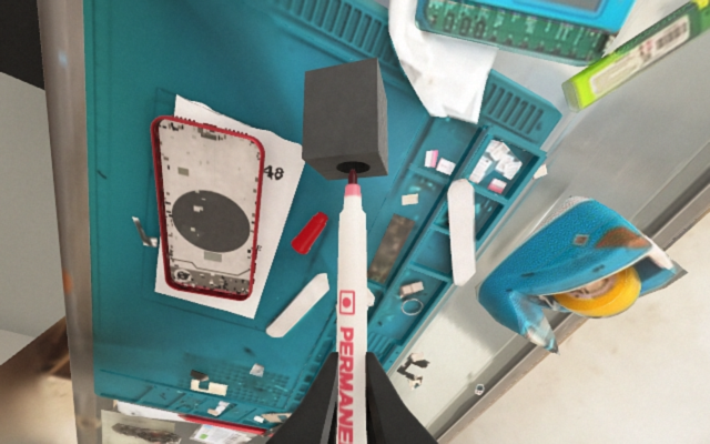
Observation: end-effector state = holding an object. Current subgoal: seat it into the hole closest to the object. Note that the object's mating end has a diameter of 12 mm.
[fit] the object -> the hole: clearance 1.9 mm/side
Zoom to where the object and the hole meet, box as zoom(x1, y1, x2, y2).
zoom(290, 120, 420, 250)
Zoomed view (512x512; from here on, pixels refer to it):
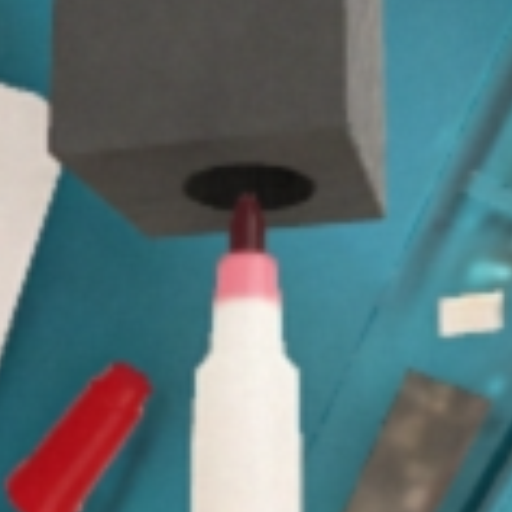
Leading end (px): [247, 194]
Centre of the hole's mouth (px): [249, 189]
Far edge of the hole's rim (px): [248, 211]
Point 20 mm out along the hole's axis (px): [248, 355]
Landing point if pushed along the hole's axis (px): [248, 188]
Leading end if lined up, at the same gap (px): [249, 195]
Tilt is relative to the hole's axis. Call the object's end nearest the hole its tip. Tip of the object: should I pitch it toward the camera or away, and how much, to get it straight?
Toward, 4°
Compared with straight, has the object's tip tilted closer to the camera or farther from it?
Farther from the camera.
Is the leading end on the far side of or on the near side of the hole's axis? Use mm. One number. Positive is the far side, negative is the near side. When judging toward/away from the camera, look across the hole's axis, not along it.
0
